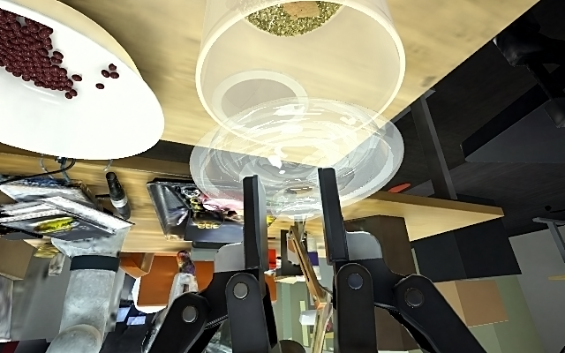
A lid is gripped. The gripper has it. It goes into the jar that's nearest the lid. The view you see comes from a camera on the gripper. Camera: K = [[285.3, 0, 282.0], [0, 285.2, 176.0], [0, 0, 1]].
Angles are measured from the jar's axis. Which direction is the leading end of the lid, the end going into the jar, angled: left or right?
left
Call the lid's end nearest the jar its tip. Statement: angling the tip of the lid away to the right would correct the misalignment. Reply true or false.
true
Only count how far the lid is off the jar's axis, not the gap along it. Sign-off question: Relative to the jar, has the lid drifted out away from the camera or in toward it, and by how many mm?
Out away from the camera, 17.7 mm
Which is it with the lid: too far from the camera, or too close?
Too far from the camera, 17.7 mm.
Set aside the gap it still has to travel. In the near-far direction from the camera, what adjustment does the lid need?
Move it nearer the camera.
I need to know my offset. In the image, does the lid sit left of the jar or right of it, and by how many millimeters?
Left of it, 4.2 mm
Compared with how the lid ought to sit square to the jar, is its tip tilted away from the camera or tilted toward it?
Away from the camera
